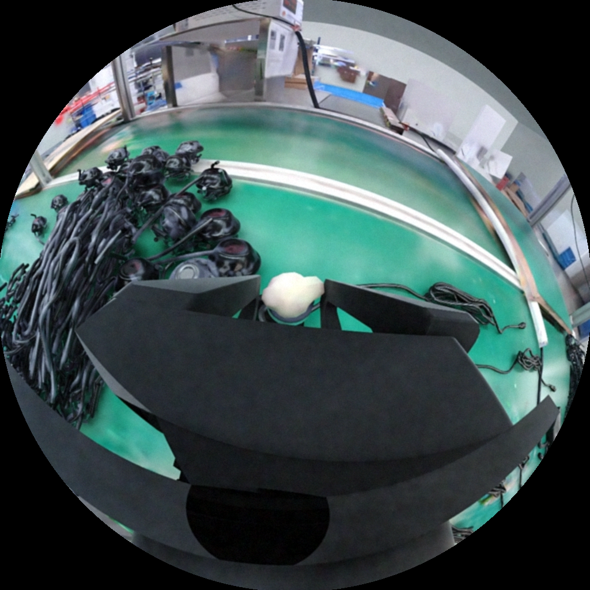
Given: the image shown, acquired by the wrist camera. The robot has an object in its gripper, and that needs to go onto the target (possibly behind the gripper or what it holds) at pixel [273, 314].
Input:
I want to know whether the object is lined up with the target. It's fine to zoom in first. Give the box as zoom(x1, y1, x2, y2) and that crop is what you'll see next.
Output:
zoom(250, 250, 350, 350)
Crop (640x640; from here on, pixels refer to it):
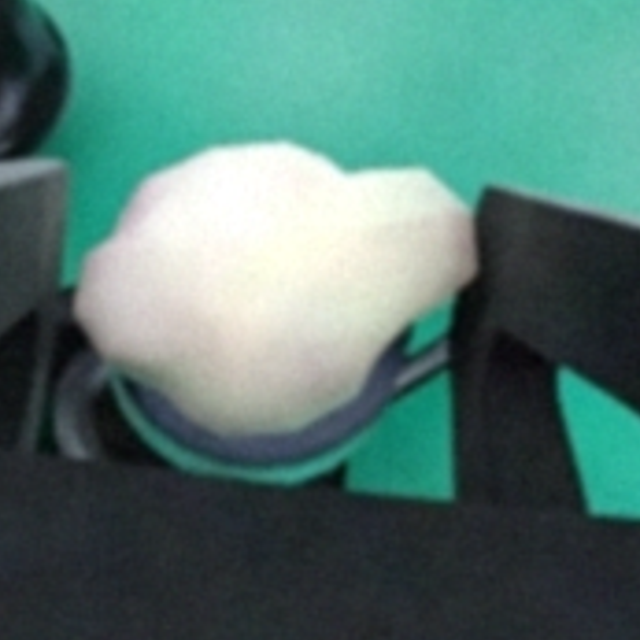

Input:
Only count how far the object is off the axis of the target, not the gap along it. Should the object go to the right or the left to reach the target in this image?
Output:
The left

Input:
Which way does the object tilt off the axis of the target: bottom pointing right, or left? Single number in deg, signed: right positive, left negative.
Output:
0

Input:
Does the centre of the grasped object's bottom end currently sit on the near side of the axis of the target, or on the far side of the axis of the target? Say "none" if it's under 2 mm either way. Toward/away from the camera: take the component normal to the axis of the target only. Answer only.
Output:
Far side

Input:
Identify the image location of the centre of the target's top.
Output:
x=150, y=413

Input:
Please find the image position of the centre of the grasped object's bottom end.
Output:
x=253, y=343

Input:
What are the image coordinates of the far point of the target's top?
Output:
x=165, y=322

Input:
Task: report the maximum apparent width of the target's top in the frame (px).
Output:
200 px

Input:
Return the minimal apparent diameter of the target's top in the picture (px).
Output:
187 px

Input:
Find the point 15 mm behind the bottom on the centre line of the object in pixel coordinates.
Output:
x=271, y=267

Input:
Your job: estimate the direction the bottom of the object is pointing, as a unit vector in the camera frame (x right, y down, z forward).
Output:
[-0.11, 0.41, 0.90]

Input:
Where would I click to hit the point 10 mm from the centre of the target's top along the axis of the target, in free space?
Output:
x=152, y=373

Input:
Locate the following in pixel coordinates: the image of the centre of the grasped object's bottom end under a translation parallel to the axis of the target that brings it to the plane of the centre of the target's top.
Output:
x=240, y=399
